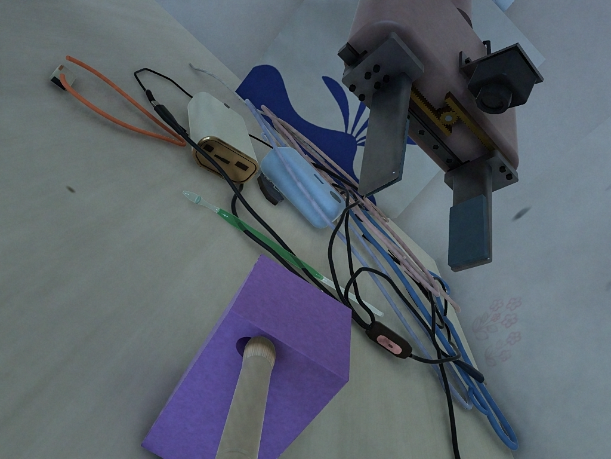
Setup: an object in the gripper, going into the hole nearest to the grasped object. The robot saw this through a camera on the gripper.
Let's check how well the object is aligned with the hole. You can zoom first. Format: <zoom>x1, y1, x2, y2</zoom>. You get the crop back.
<zoom>190, 290, 350, 450</zoom>
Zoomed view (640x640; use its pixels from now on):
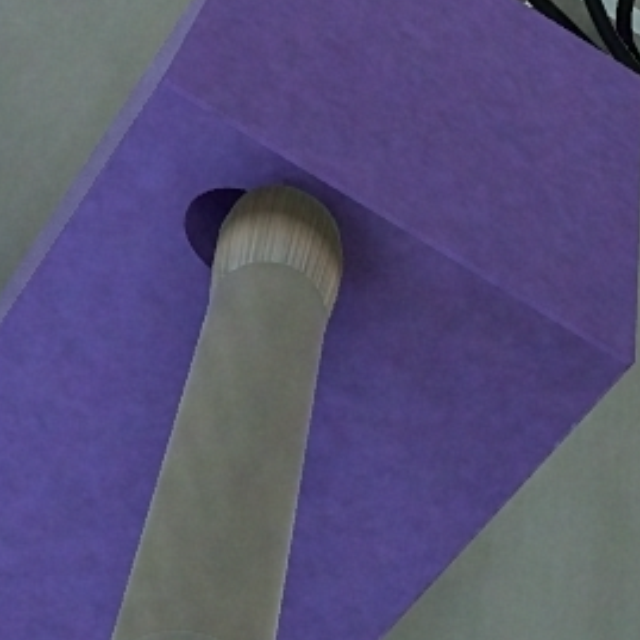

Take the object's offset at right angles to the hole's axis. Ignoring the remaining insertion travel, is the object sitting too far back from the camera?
No.

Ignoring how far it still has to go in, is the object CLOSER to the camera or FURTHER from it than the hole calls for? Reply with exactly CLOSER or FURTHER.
CLOSER

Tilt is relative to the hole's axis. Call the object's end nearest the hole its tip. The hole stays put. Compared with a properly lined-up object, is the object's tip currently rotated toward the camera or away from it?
The tip is rotated 9° away from the camera.

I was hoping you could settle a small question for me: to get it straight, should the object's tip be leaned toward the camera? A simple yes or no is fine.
Yes

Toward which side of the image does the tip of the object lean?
Left

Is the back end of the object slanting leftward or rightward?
It slants rightward.

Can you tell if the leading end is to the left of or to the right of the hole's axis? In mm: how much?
3 mm right
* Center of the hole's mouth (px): x=246, y=238
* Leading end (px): x=288, y=218
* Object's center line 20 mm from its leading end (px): x=253, y=373
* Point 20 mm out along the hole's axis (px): x=172, y=422
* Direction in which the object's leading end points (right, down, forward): [0.01, -0.25, 0.97]

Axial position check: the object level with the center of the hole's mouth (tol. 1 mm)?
Yes
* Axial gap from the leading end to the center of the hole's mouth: 1 mm
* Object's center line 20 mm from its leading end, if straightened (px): x=221, y=401
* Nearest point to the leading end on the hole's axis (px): x=243, y=245
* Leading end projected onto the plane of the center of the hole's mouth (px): x=291, y=211
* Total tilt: 10°
